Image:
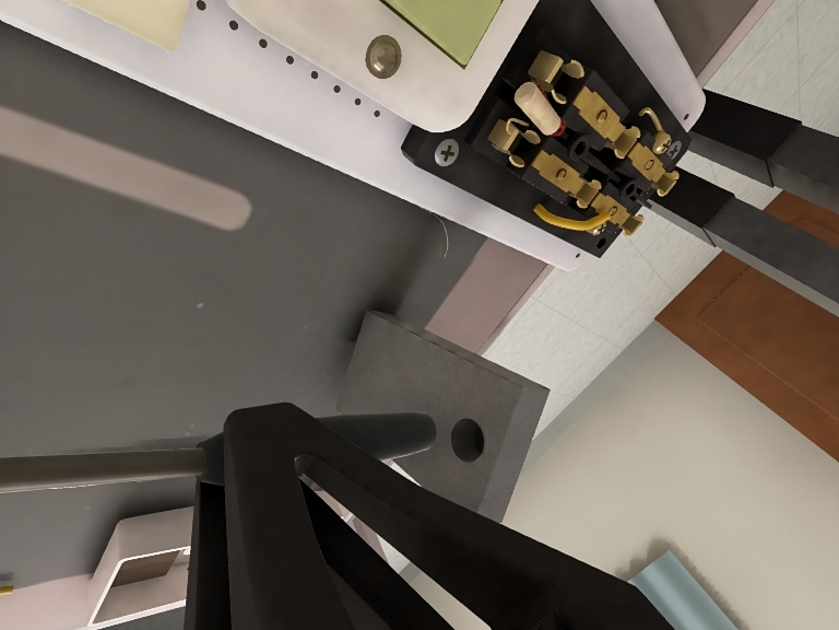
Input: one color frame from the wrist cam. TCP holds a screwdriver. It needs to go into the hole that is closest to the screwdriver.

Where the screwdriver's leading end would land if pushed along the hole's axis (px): (470, 429)
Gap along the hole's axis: 21 mm
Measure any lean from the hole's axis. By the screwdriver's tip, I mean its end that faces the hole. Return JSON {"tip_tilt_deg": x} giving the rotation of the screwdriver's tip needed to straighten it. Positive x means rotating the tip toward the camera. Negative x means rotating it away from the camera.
{"tip_tilt_deg": 3}
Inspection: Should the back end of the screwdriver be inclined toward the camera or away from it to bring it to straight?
The back end should be inclined 3° away from the camera.
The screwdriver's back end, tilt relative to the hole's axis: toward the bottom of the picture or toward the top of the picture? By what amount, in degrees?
3° down
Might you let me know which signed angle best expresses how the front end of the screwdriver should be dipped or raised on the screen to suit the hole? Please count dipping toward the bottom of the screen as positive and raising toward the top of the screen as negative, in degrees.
+3°
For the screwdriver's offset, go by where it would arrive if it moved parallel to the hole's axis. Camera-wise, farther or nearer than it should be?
Nearer
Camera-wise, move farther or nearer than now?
Farther
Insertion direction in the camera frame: [0.71, 0.16, 0.69]
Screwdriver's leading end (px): (426, 430)
